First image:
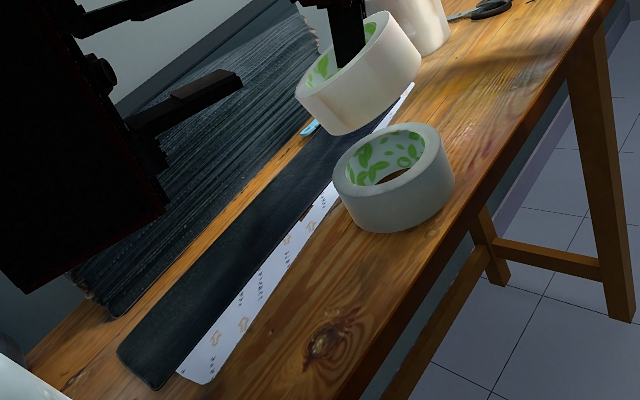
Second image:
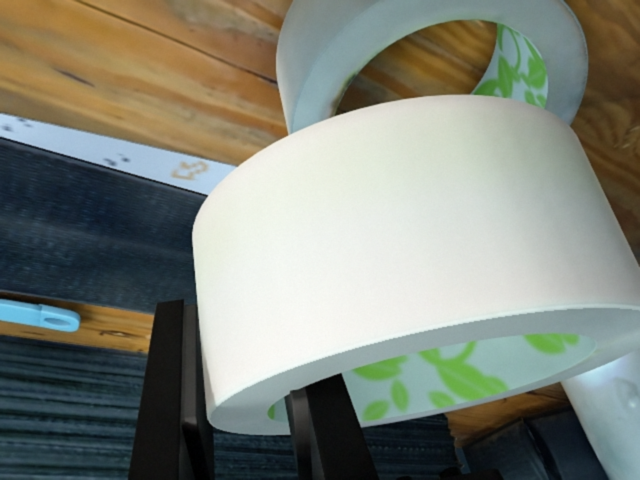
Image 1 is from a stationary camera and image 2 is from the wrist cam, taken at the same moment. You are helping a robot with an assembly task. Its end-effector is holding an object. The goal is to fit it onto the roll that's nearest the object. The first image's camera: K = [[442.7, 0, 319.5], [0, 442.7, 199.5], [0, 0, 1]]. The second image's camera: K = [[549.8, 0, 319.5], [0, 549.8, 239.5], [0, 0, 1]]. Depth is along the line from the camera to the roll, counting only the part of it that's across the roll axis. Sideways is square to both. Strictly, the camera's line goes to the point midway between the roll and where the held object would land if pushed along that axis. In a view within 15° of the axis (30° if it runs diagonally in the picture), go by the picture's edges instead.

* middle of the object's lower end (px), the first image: (371, 93)
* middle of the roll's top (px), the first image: (383, 157)
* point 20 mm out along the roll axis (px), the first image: (375, 139)
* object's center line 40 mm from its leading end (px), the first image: (343, 59)
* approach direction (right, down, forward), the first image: [0.45, 0.71, 0.54]
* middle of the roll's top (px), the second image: (439, 125)
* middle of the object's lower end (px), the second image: (385, 224)
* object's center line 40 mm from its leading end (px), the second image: (421, 365)
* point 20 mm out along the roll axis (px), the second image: (458, 162)
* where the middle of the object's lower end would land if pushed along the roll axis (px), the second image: (349, 119)
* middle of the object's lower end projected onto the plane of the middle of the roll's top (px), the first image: (391, 135)

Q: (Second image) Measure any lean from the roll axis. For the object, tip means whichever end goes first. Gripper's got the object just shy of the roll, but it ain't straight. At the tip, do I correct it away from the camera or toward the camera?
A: Away

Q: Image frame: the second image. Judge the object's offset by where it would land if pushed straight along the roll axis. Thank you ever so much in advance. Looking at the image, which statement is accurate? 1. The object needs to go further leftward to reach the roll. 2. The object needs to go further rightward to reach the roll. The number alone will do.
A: 2

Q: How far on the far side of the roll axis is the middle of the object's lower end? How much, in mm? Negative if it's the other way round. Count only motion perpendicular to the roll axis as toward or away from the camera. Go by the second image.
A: -19

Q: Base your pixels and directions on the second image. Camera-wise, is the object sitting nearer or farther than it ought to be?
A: nearer

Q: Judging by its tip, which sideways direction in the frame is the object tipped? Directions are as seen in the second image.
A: Right

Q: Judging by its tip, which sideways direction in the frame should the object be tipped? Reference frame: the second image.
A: Left

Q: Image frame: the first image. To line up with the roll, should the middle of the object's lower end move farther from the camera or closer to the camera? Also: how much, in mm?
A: closer, 30 mm

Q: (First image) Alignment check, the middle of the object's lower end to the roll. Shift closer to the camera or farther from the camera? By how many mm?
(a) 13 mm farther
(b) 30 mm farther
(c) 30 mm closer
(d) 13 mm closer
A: c
